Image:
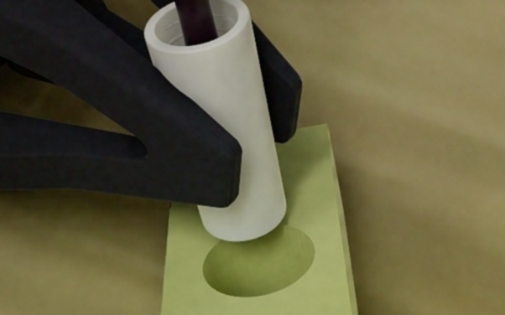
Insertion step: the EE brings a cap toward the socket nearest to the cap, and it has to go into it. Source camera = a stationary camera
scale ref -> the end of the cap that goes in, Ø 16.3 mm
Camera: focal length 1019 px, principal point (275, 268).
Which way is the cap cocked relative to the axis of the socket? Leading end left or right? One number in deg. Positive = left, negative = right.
0

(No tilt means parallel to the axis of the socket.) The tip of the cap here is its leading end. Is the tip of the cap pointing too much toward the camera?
No

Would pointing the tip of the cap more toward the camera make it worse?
No

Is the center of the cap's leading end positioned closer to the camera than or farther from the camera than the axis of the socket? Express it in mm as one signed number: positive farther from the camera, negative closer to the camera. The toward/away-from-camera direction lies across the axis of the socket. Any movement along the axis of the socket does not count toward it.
11.1

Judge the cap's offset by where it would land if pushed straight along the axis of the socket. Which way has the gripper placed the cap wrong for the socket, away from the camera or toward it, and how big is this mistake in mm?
Away from the camera, 11.1 mm.

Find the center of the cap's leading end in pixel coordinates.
(244, 212)

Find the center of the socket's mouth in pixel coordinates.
(258, 259)

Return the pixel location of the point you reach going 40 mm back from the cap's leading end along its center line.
(197, 25)

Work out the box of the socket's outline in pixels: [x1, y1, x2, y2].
[202, 224, 315, 297]

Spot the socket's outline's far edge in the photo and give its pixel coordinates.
(250, 226)

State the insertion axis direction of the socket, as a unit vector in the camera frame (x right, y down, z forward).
[0.19, 0.76, 0.62]

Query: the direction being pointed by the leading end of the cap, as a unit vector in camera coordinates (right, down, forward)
[0.16, 0.70, 0.69]

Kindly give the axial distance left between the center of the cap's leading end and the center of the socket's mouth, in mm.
2.8 mm

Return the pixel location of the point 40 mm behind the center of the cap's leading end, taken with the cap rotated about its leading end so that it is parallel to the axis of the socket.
(193, 13)

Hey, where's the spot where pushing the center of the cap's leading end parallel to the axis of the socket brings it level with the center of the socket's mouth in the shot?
(247, 224)
